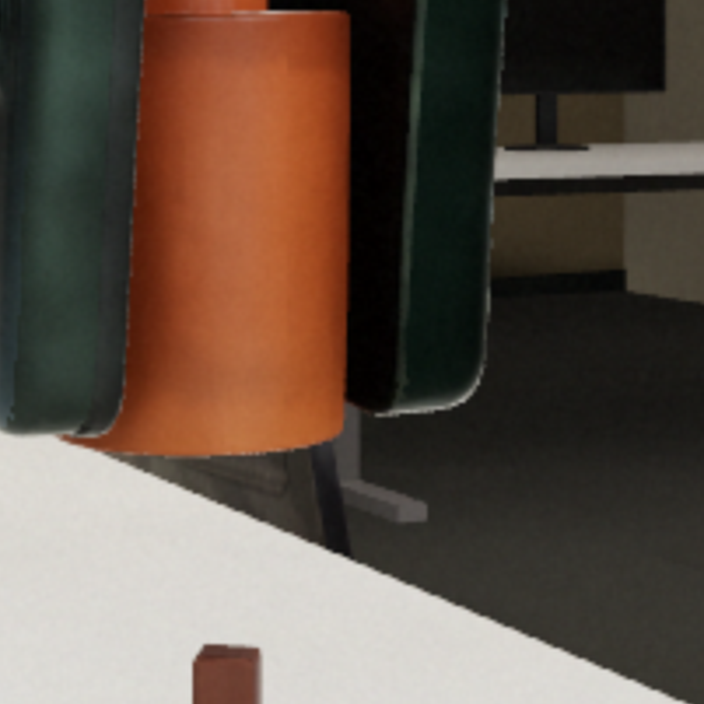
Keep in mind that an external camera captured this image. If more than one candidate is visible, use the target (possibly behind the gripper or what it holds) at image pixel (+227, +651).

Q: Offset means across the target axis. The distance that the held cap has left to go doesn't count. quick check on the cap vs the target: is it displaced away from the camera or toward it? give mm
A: away from the camera, 10.2 mm

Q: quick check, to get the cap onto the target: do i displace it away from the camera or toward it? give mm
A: toward the camera, 10.2 mm

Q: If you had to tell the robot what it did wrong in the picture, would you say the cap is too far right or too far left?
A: I'd say it's too far left.

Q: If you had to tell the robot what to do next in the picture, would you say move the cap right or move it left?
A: I'd say move it right.

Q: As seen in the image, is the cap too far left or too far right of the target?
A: Too far left
